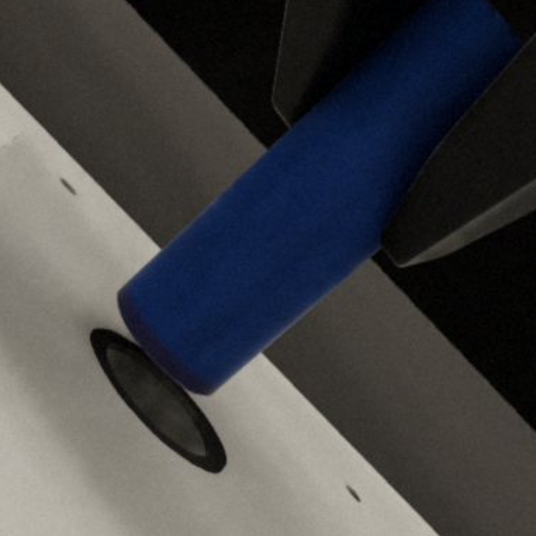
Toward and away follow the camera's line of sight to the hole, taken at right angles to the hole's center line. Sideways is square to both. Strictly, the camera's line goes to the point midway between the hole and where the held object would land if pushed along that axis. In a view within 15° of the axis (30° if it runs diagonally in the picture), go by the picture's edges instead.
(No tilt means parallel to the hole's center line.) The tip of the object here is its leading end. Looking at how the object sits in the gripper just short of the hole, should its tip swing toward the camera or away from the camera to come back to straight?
Its tip should swing 2.2° toward the camera.
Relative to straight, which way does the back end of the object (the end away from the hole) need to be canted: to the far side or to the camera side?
Far side
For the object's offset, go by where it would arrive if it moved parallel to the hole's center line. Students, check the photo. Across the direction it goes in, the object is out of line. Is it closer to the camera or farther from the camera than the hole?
Farther
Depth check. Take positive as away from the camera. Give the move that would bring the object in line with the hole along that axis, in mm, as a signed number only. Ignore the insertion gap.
-2.3
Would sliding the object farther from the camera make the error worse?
Yes
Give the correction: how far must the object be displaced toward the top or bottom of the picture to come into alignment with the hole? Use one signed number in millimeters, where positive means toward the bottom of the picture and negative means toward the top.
+4.4 mm
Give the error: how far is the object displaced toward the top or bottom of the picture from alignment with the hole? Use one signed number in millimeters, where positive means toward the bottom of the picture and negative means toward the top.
-4.4 mm
